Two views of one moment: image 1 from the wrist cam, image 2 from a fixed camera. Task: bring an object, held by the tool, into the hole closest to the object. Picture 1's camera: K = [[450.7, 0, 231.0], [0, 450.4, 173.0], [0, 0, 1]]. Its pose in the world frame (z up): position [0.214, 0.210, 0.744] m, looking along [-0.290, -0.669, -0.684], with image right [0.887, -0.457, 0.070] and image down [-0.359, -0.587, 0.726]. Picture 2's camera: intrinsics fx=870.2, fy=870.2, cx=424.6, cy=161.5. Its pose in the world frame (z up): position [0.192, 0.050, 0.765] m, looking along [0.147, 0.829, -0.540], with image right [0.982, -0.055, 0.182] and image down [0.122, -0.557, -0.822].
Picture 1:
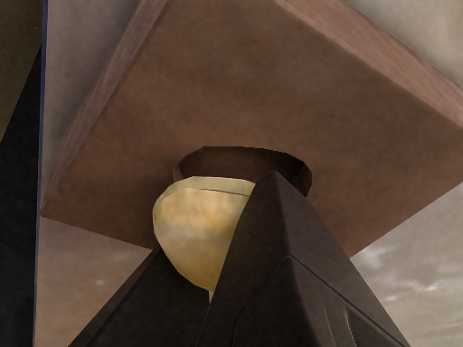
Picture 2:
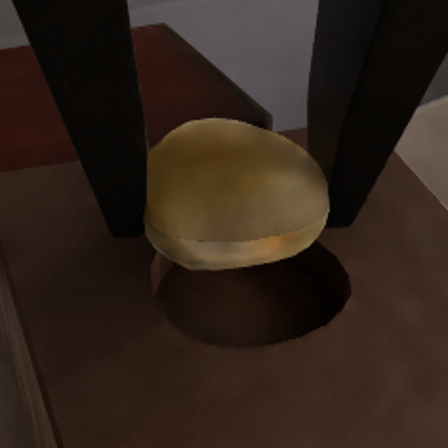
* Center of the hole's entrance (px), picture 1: (239, 189)
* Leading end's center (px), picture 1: (223, 217)
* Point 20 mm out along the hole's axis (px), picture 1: (249, 273)
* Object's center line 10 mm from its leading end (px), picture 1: (221, 256)
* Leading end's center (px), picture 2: (222, 223)
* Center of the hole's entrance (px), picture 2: (245, 268)
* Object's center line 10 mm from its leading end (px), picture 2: (225, 157)
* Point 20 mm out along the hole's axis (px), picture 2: (256, 149)
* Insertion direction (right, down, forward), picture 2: [-0.18, 0.82, 0.54]
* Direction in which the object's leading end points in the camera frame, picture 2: [-0.13, 0.90, 0.42]
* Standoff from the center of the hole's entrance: 6.6 mm
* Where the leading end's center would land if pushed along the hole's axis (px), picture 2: (220, 260)
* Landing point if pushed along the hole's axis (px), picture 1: (222, 192)

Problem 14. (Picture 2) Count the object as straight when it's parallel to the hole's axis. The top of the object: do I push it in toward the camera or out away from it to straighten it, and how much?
In toward the camera, 9 degrees

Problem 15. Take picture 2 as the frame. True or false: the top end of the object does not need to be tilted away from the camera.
True

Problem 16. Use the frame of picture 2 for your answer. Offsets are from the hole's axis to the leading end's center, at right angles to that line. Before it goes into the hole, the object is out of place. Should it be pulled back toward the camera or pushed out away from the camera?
Pulled back

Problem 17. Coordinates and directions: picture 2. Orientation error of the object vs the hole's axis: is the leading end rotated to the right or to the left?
Right

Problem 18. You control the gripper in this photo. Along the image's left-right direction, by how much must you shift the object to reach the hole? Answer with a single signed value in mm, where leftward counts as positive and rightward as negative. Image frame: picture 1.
-3.8 mm
